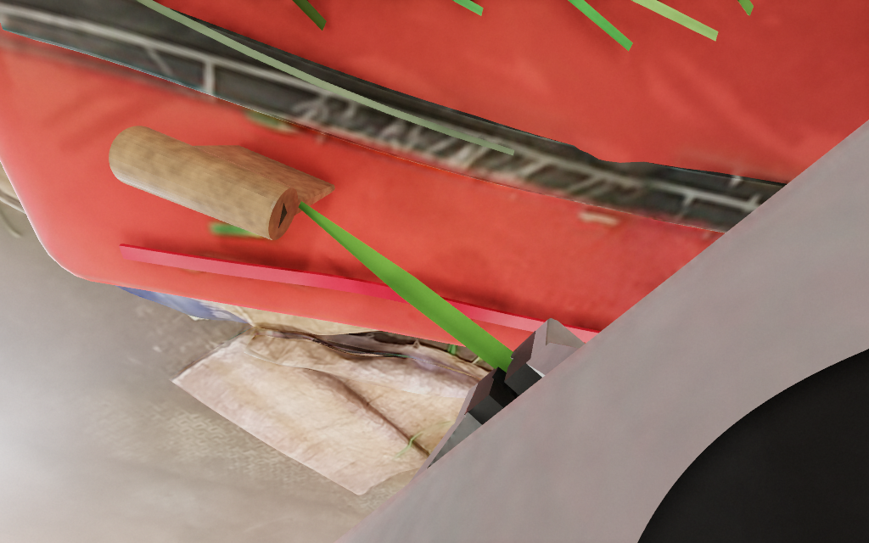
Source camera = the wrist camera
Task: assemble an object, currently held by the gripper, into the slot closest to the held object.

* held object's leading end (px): [300, 204]
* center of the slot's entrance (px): [284, 214]
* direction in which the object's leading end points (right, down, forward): [-0.80, -0.61, -0.01]
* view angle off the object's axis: 64°
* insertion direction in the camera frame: [-0.92, -0.37, -0.14]
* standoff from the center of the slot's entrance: 2 mm
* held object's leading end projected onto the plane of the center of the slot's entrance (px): [292, 201]
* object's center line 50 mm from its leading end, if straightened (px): [464, 270]

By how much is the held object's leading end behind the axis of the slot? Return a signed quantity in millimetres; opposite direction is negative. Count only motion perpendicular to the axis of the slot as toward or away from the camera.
2

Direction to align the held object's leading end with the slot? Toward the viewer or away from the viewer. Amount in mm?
toward, 2 mm

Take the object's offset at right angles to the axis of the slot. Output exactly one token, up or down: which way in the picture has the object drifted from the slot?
up

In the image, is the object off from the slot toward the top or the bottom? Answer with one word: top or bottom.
top

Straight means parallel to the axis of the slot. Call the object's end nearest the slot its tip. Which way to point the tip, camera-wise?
Toward the camera.

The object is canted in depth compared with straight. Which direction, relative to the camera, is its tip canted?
Away from the camera

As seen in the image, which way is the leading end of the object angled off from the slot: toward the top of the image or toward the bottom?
top

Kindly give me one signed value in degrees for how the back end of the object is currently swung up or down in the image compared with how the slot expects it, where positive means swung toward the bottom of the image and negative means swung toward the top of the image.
+15°
